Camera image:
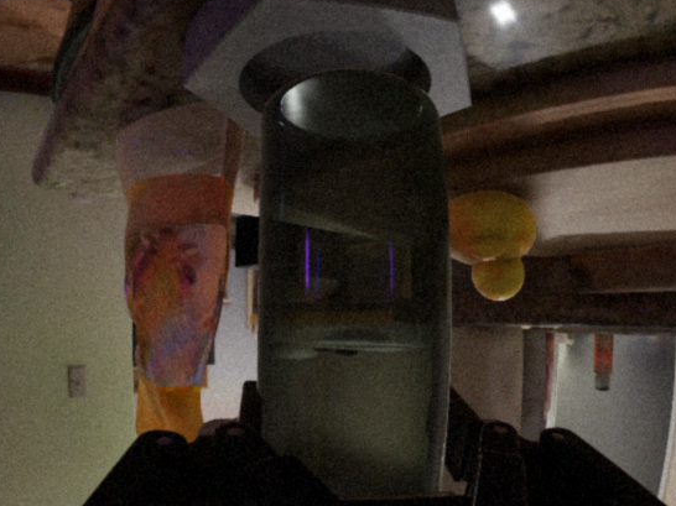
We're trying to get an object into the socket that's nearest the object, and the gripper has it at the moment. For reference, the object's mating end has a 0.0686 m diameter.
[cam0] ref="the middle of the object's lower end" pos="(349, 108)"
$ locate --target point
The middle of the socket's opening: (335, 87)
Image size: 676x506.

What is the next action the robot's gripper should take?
Move the object 4.8 mm left and 10.4 mm closer to the camera. Then guide it straight in.
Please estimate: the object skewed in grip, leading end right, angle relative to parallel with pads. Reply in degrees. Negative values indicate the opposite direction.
-1
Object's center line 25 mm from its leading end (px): (352, 165)
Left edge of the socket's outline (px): (241, 95)
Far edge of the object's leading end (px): (350, 140)
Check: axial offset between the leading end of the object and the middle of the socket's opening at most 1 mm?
No
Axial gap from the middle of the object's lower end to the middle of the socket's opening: 3.7 mm
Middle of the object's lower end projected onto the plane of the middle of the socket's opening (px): (348, 100)
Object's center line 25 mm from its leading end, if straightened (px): (353, 165)
